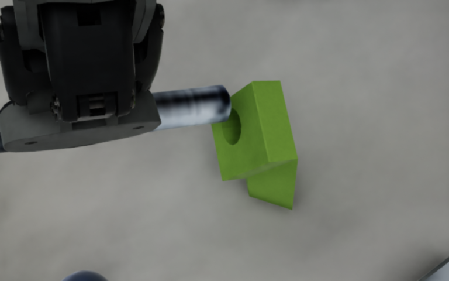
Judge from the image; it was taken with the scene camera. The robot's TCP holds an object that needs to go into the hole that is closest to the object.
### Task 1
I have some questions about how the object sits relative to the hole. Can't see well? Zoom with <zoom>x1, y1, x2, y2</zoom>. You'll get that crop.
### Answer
<zoom>150, 0, 300, 150</zoom>
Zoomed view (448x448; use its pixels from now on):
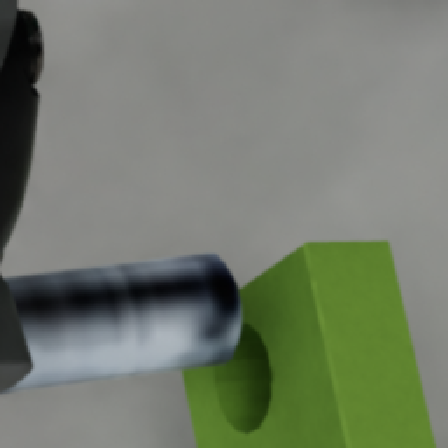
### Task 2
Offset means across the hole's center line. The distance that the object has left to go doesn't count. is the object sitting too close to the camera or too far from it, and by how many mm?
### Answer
too close to the camera, 5.7 mm
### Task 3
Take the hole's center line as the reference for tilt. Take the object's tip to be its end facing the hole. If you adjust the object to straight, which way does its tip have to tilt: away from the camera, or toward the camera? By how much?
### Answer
Away from the camera, 8 degrees
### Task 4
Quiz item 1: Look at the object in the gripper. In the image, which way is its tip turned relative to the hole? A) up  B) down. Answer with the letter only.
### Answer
A
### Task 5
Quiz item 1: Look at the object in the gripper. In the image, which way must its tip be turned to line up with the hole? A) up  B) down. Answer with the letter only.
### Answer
B
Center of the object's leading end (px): (227, 307)
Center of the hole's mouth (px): (242, 377)
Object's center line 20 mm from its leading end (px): (116, 321)
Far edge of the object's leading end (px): (207, 309)
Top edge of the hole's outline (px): (239, 321)
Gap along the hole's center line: 5.6 mm
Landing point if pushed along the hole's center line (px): (255, 306)
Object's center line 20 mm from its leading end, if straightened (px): (121, 312)
